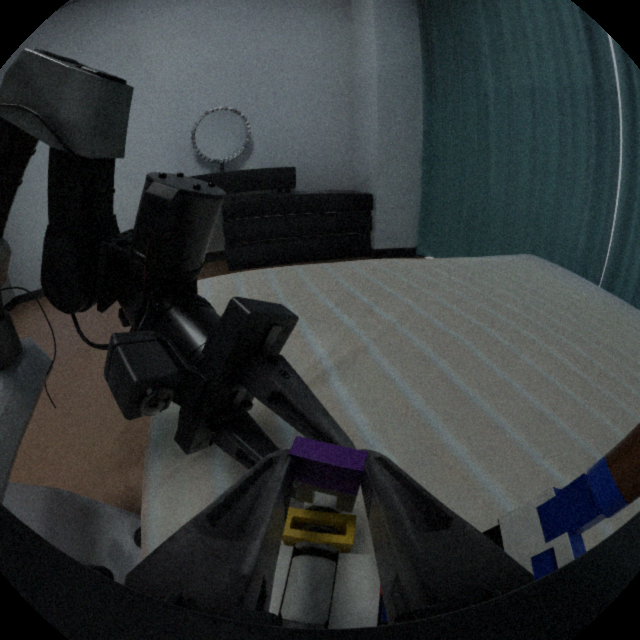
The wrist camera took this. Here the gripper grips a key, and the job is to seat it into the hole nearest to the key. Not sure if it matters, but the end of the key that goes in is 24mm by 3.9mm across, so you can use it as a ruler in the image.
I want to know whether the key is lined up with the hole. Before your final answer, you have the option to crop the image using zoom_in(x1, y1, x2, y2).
zoom_in(280, 440, 390, 550)
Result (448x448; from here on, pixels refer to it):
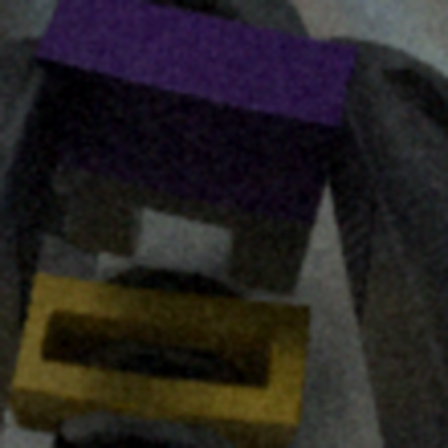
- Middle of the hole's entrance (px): (157, 351)
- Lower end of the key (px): (183, 266)
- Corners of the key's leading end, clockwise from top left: (85, 228), (290, 279), (284, 300), (76, 249)
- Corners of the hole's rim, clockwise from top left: (51, 310), (275, 338), (269, 389), (39, 359)
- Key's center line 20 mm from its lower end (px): (189, 183)
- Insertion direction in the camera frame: [0.00, 0.88, 0.48]
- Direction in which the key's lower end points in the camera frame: [-0.01, 0.88, 0.48]
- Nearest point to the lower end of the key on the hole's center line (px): (157, 323)
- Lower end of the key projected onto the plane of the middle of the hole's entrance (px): (181, 297)

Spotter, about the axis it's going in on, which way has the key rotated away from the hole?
Clockwise

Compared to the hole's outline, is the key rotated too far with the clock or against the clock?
with

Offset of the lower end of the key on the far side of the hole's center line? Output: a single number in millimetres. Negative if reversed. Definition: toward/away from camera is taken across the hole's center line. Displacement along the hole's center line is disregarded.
6.9

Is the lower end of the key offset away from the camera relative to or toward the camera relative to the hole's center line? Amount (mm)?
Away, 6.9 mm

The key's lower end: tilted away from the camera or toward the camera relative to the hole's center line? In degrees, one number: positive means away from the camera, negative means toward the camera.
0

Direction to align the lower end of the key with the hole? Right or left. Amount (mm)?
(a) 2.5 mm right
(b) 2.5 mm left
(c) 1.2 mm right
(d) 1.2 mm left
b

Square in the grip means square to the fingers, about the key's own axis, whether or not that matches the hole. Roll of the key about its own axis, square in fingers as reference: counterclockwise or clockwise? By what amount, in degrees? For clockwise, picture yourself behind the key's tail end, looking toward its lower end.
Clockwise, 15°

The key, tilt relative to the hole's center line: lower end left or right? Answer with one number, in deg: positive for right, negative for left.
-1

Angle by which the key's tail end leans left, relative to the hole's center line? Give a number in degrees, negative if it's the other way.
-1
